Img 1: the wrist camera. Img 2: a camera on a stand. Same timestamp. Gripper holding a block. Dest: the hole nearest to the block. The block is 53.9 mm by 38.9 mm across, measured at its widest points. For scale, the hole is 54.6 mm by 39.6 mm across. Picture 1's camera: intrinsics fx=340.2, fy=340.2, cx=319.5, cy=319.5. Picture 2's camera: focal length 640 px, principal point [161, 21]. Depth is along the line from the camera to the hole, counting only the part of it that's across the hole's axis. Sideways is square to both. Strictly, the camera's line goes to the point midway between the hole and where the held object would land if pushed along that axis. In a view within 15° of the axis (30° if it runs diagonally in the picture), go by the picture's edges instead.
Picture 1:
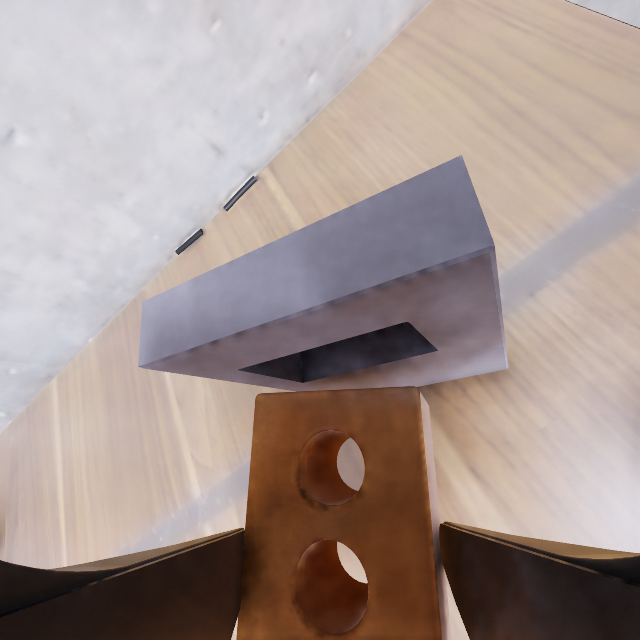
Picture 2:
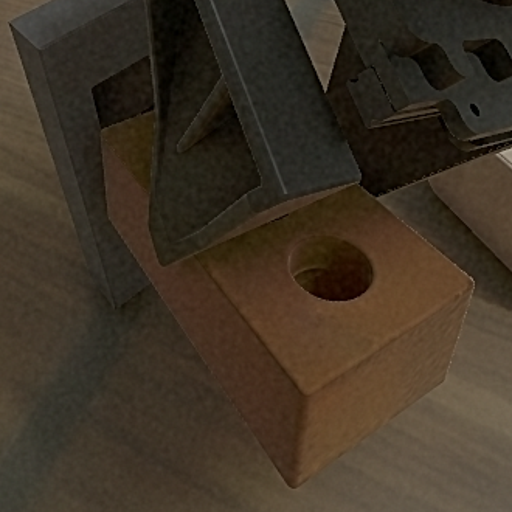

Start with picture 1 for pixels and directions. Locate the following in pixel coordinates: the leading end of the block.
[347, 397]

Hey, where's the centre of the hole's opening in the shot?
[342, 359]

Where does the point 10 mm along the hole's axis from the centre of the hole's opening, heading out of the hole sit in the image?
[347, 390]

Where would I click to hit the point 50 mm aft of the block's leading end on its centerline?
[349, 561]

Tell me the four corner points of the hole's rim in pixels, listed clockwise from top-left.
[236, 369], [407, 321], [438, 350], [303, 382]

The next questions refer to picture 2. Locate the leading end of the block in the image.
[170, 147]

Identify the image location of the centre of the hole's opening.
[164, 92]

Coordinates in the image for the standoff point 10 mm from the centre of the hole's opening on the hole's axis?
[181, 105]

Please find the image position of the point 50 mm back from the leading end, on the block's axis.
[255, 241]

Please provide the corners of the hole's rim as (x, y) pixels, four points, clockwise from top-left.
[90, 87], [217, 14], [223, 95], [110, 169]

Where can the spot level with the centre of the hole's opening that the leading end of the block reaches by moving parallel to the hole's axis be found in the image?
[153, 132]

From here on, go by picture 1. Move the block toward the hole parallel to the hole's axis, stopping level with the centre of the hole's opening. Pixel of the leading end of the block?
[343, 370]

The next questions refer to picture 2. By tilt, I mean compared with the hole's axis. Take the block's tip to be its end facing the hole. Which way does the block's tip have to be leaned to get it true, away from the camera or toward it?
Toward

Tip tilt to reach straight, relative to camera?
7° toward the camera.

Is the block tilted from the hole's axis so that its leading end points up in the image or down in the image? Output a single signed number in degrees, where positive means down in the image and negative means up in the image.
-5

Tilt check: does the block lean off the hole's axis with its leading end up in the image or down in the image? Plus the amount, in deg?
Up, 5 deg

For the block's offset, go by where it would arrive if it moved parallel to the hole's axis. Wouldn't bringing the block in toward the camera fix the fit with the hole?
Yes

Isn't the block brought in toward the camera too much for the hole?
No

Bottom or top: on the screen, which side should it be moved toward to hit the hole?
top

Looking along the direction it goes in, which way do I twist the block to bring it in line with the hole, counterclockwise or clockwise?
Twist it 8° counterclockwise.

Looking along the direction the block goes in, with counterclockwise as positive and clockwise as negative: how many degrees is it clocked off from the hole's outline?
-8°

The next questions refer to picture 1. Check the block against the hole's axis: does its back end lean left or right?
Left

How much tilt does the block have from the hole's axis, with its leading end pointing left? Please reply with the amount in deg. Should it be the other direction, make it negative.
-8
